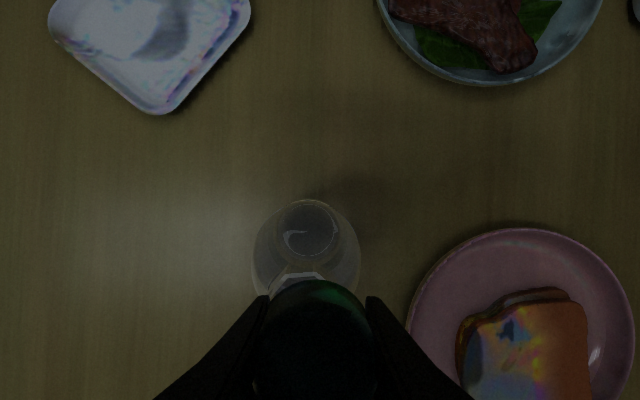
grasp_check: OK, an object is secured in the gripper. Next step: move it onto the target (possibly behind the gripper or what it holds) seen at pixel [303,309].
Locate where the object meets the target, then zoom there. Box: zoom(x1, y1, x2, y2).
zoom(210, 200, 410, 400)
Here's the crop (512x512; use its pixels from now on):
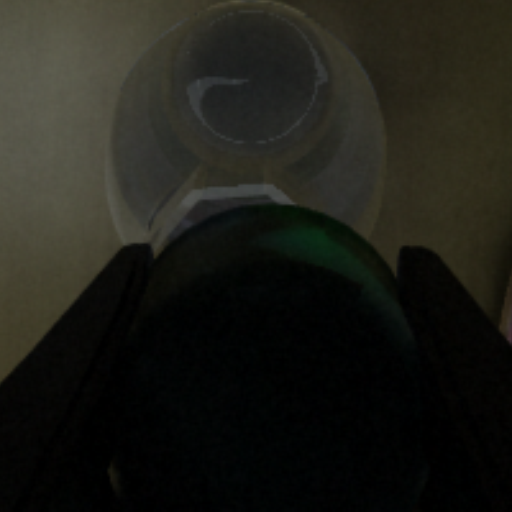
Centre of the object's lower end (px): (269, 347)
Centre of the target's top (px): (238, 279)
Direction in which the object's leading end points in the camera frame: [-0.02, -0.01, 1.00]
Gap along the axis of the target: 11 mm
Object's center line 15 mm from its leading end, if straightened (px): (271, 417)
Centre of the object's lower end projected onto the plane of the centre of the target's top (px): (267, 307)
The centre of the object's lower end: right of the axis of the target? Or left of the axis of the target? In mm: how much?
Right, 4 mm
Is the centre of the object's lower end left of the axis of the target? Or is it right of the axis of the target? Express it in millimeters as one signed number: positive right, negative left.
4
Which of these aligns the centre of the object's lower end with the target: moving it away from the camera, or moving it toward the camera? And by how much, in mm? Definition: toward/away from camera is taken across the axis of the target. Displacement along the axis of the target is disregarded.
Toward, 4 mm
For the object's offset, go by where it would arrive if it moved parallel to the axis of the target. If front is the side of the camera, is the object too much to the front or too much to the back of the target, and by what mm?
Too much to the back, 4 mm.
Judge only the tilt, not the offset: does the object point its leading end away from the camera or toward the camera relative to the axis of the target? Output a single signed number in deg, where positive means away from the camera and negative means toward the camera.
0.5
